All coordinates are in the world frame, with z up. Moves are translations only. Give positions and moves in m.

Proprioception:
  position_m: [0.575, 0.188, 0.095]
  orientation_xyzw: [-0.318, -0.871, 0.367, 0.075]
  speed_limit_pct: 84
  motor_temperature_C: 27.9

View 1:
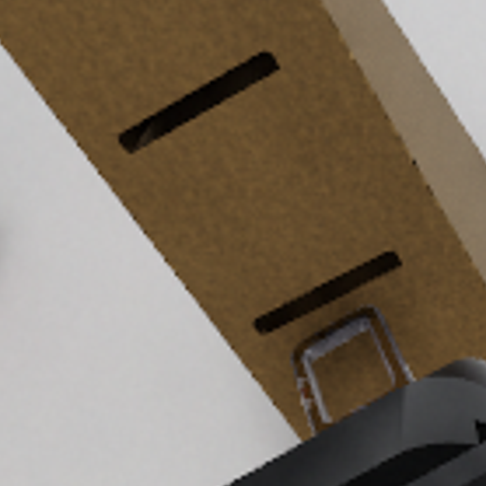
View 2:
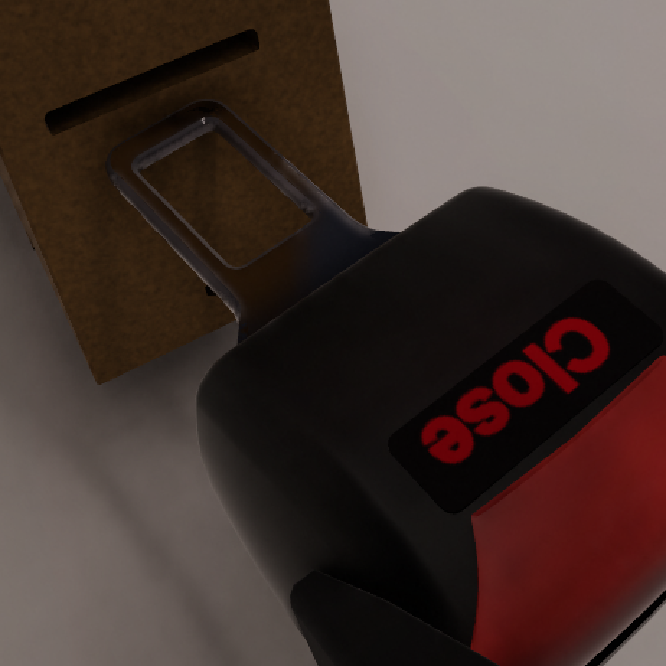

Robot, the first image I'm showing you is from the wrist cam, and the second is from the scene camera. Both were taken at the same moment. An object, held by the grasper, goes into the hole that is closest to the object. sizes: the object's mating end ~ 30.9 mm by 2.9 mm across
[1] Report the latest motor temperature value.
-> 27.9 C
